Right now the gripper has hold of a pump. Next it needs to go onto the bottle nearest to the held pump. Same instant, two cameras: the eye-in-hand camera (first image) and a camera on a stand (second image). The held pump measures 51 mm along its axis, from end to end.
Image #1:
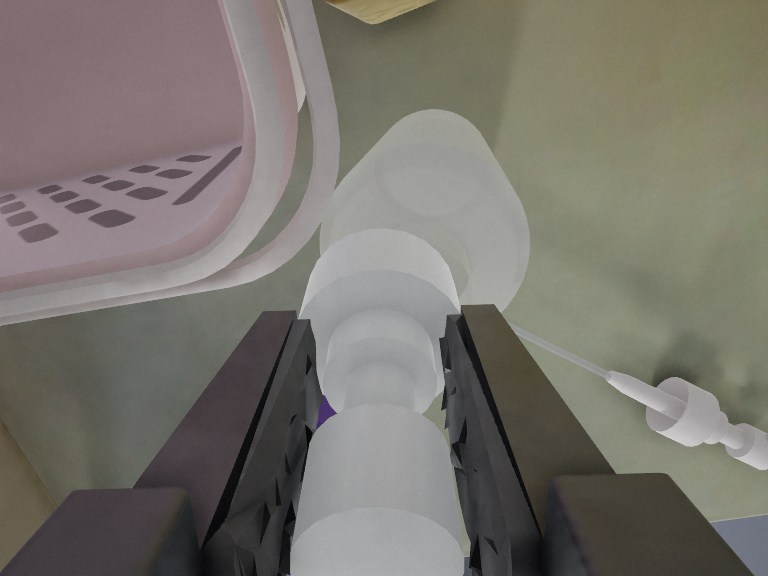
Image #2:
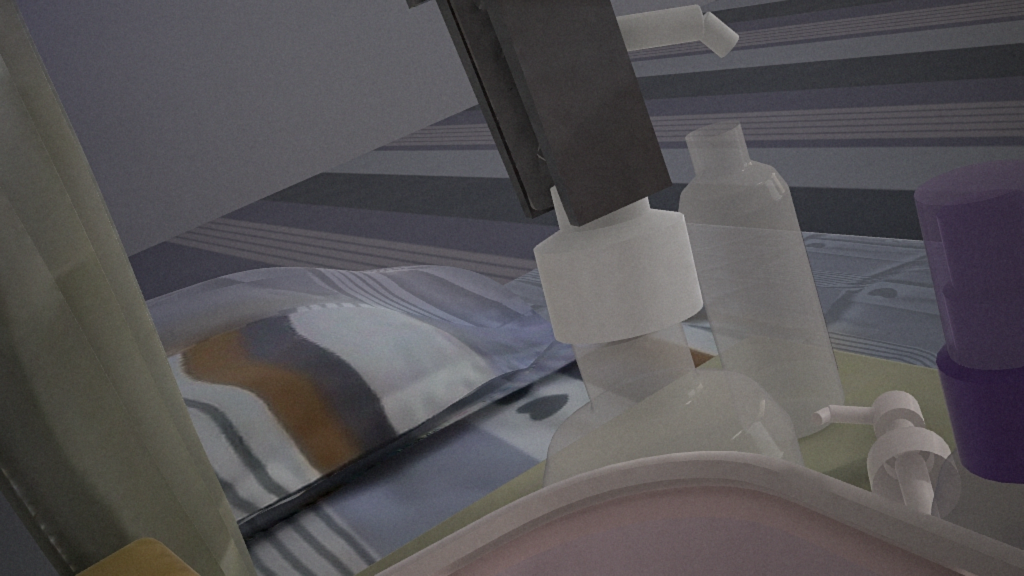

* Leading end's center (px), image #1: (381, 295)
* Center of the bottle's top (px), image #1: (420, 269)
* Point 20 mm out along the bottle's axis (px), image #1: (415, 310)
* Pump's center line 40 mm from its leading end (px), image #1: (375, 486)
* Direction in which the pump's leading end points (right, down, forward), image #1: [0.01, -0.50, 0.87]
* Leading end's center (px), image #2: (628, 322)
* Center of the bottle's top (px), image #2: (644, 392)
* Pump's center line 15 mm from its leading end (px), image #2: (611, 234)
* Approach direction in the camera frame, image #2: [0.31, 0.90, 0.29]
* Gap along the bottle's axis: 15.4 mm
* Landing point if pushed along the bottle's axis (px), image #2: (654, 404)
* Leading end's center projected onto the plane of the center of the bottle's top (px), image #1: (389, 265)

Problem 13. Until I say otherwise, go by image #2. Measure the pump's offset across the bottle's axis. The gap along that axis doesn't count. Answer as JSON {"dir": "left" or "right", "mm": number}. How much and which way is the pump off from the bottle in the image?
{"dir": "right", "mm": 1.0}

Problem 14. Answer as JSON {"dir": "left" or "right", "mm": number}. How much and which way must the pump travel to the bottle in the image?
{"dir": "left", "mm": 1.0}

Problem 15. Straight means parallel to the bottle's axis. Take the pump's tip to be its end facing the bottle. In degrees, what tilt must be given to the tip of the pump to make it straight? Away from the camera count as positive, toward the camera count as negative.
+7.0°

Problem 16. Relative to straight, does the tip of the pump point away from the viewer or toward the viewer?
toward

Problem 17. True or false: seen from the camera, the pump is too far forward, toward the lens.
True

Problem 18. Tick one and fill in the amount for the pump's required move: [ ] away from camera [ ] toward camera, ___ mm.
Away from camera, 5.9 mm

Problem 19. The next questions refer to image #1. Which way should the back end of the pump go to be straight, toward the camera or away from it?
Toward the camera, by 7.2°.

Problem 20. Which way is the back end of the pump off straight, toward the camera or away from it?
Away from the camera, by 7.2°.

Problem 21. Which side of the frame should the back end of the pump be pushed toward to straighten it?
Left

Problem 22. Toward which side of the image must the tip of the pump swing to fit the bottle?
Right
